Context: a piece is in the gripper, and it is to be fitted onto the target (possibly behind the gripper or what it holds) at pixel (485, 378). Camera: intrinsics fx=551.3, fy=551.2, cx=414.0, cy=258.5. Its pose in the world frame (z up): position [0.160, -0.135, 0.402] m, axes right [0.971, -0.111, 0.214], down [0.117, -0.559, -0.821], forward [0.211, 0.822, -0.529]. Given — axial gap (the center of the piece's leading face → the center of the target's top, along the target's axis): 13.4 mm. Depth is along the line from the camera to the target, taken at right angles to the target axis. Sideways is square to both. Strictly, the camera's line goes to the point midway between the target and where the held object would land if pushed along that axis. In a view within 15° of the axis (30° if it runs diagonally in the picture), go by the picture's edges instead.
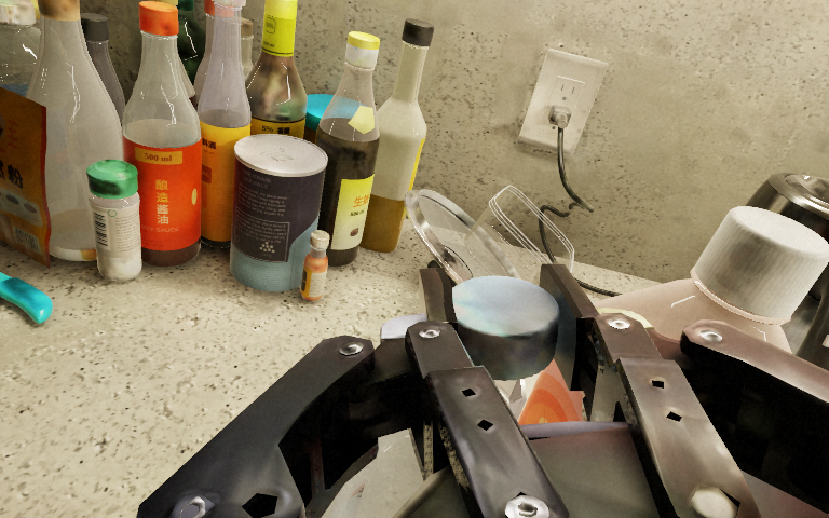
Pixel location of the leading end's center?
x=497, y=344
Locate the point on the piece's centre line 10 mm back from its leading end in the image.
x=499, y=315
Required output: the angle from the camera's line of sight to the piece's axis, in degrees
54
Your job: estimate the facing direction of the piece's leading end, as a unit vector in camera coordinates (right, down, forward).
[0.00, 0.88, 0.47]
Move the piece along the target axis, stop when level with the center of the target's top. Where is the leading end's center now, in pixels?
x=484, y=377
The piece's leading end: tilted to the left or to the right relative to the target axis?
right
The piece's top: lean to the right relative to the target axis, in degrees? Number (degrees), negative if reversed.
-13
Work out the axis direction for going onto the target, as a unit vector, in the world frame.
[0.00, 0.00, -1.00]
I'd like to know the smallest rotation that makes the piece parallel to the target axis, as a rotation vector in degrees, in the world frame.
[6, 12, 0]
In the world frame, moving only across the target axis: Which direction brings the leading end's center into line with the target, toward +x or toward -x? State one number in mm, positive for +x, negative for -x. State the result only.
+0.1
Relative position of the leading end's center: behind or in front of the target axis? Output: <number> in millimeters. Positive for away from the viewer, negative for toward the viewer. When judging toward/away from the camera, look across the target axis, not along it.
+0.3
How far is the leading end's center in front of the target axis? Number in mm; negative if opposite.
-0.3
